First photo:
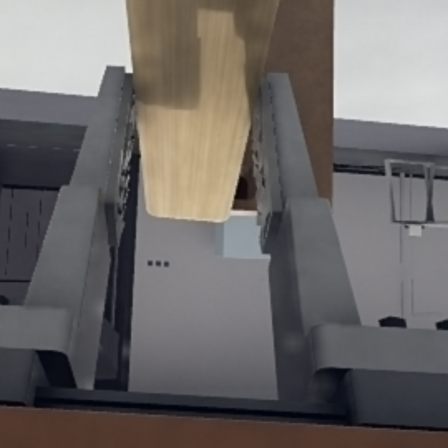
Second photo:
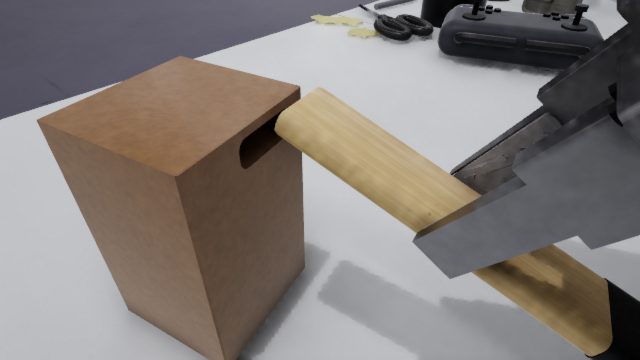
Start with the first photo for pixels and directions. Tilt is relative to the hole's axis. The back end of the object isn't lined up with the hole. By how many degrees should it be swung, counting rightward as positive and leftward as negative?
-2°

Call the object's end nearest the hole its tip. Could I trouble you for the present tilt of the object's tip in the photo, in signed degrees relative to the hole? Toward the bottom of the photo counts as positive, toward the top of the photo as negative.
+21°

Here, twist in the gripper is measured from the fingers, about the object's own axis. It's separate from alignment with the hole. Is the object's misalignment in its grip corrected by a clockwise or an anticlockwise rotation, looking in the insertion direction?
Anticlockwise

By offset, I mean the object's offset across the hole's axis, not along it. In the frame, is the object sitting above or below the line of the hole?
Below

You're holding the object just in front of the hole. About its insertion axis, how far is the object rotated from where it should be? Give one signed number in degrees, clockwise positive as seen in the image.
+2°

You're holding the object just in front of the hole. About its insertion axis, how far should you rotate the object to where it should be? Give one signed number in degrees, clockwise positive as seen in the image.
-2°

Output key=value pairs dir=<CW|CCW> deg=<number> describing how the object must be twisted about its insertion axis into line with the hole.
dir=CCW deg=2

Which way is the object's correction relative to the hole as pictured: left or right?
Right

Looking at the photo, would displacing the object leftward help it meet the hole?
No

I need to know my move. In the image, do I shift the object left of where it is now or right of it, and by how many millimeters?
Right of it, 9.7 mm
